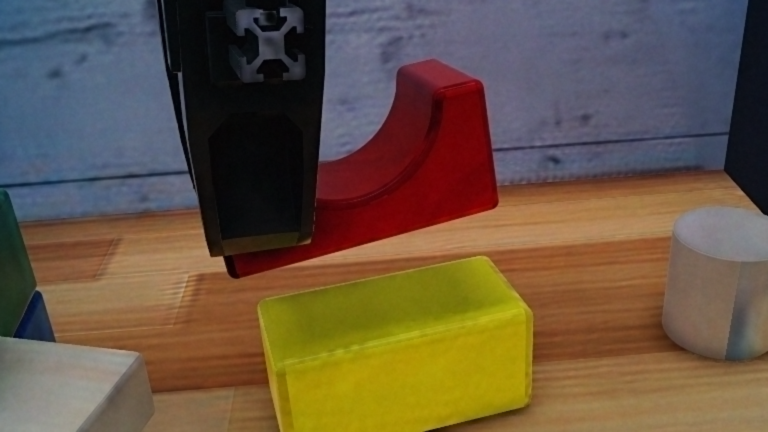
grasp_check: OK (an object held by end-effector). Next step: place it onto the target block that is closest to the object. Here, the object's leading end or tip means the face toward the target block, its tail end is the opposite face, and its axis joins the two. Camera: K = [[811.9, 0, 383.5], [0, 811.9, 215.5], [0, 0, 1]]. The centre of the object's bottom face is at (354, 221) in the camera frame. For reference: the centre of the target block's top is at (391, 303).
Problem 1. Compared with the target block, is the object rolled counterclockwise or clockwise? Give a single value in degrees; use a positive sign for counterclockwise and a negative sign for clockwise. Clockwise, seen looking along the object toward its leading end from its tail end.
0

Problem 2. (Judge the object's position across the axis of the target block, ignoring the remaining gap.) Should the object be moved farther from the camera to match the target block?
No

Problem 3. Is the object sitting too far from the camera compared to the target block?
Yes

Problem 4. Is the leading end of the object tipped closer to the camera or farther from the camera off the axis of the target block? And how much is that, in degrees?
5° closer

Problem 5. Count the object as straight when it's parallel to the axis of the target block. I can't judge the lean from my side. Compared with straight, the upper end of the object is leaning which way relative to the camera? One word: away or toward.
away

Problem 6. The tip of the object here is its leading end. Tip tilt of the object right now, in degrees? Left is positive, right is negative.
-6°

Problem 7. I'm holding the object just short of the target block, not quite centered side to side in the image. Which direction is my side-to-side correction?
Rightward.

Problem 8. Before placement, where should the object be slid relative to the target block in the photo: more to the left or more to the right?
It should be slid more to the right.

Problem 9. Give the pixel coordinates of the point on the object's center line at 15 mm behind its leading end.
(342, 159)

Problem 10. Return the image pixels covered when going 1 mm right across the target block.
4.3

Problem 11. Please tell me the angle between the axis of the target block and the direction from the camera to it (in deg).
56

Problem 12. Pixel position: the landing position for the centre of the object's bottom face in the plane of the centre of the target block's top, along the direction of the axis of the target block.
(361, 296)

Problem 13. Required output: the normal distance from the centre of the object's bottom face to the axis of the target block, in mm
8
